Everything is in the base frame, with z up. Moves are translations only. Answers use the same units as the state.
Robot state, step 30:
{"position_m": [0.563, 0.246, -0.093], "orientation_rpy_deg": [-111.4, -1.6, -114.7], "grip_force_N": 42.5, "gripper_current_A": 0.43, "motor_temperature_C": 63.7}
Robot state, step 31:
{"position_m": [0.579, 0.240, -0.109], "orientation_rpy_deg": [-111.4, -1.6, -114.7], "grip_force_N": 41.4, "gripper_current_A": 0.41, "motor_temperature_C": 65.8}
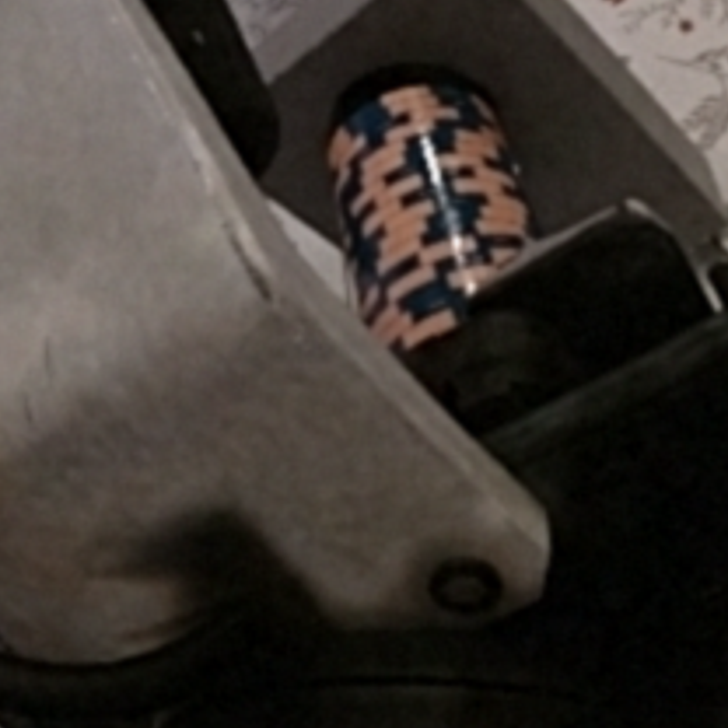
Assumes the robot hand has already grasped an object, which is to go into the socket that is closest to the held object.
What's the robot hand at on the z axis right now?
-0.109 m
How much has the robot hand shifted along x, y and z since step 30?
[0.016, -0.006, -0.016]
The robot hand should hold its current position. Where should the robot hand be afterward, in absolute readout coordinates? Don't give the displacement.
[0.579, 0.240, -0.109]
